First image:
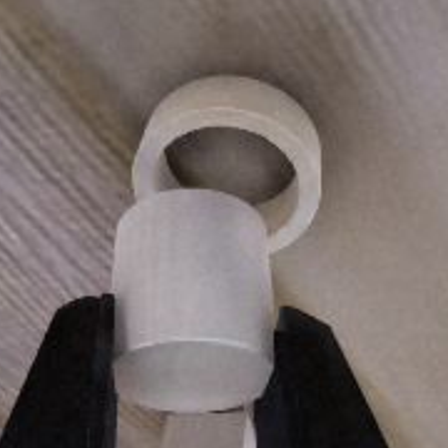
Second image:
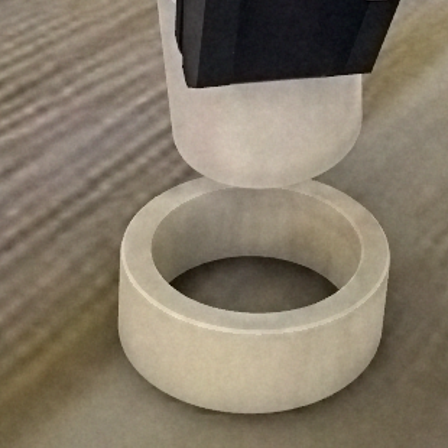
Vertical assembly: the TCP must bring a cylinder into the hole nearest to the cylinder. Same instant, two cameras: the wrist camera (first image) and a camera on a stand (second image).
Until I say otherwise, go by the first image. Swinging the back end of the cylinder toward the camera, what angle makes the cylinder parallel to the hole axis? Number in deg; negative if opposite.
9
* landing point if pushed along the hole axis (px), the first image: [204, 181]
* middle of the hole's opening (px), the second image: [257, 241]

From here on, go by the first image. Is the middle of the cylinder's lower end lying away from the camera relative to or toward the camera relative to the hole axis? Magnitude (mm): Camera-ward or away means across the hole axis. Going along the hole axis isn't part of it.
2 mm toward
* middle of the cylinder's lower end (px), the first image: [191, 237]
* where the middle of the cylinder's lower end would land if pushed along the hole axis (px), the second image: [260, 223]
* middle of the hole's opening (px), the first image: [224, 191]
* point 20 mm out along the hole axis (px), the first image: [213, 253]
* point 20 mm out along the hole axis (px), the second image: [266, 129]
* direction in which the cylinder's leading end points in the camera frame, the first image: [-0.01, -0.70, 0.72]
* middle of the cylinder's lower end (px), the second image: [268, 121]

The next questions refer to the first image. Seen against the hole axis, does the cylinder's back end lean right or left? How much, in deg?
10° right

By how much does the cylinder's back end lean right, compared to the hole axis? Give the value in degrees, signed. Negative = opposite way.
10
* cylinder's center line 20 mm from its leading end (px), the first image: [191, 326]

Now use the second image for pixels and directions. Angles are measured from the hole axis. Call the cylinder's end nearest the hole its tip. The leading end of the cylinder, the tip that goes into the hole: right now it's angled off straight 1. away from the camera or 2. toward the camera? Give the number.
1

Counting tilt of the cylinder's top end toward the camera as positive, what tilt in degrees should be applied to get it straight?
-12°
